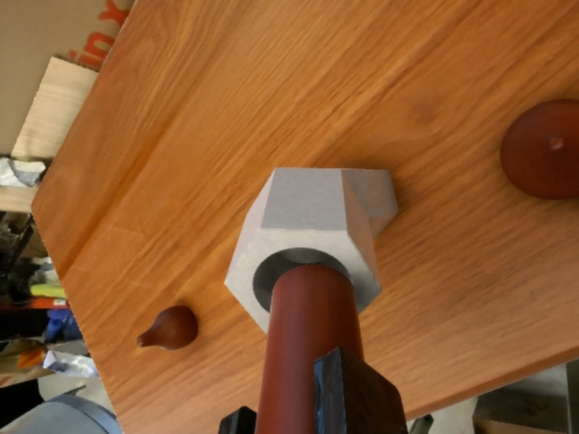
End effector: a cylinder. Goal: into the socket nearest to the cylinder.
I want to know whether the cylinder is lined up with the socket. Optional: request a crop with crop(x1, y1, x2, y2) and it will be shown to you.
crop(160, 124, 470, 434)
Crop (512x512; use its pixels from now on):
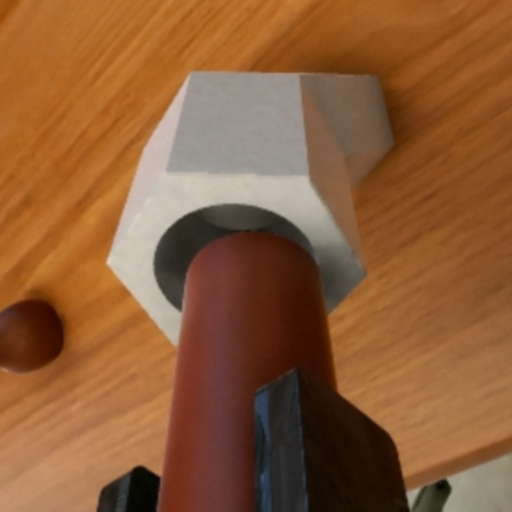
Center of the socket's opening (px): [235, 271]
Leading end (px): [253, 284]
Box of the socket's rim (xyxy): [153, 203, 317, 330]
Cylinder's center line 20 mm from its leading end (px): [254, 365]
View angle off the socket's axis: 42°
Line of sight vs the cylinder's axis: 42°
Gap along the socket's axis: 1 mm
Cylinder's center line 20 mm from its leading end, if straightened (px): [251, 365]
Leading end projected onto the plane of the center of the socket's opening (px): [253, 281]

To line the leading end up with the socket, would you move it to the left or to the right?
Left

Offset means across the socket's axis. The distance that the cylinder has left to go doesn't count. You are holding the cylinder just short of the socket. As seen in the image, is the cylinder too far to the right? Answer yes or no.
Yes

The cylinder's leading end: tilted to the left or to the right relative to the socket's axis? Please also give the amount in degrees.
1° left

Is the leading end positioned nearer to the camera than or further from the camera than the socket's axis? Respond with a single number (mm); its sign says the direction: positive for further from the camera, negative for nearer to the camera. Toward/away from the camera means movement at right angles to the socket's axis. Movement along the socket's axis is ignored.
2

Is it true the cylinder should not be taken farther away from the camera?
Yes
